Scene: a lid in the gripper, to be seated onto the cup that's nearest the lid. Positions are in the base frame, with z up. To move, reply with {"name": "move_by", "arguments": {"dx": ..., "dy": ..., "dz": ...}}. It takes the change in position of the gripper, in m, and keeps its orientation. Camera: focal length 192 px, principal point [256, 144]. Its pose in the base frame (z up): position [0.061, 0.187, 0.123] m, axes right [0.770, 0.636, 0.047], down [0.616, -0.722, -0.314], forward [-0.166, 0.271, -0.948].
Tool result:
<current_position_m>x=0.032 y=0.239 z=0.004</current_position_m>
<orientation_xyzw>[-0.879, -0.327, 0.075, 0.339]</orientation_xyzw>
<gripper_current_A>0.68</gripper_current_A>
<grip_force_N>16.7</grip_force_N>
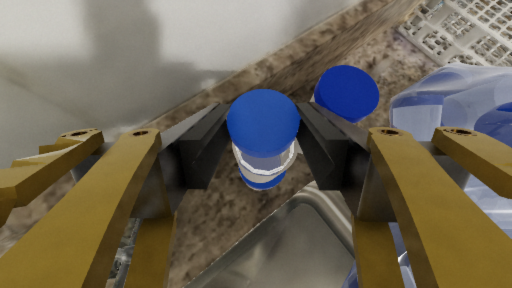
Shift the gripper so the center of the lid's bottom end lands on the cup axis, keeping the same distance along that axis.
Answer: {"name": "move_by", "arguments": {"dx": 0.009, "dy": -0.008, "dz": 0.000}}
